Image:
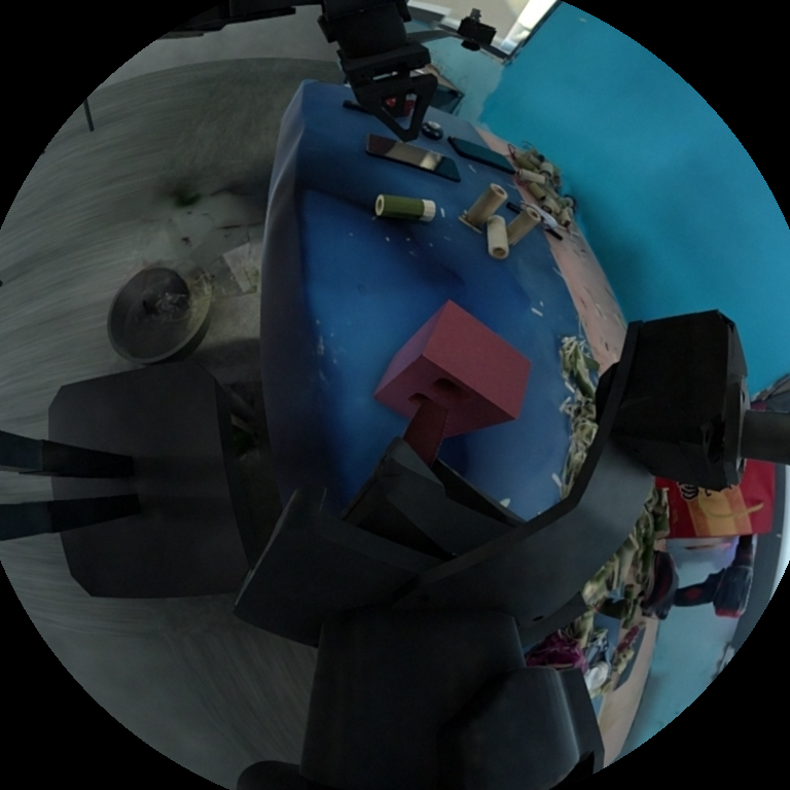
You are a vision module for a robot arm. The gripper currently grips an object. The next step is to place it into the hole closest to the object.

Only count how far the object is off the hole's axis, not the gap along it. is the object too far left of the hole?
yes

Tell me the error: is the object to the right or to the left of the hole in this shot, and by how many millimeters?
To the left, 4.2 millimeters

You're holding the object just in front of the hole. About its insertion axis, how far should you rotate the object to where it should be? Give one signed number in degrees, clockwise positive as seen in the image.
+14.5°

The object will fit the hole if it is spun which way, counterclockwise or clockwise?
clockwise
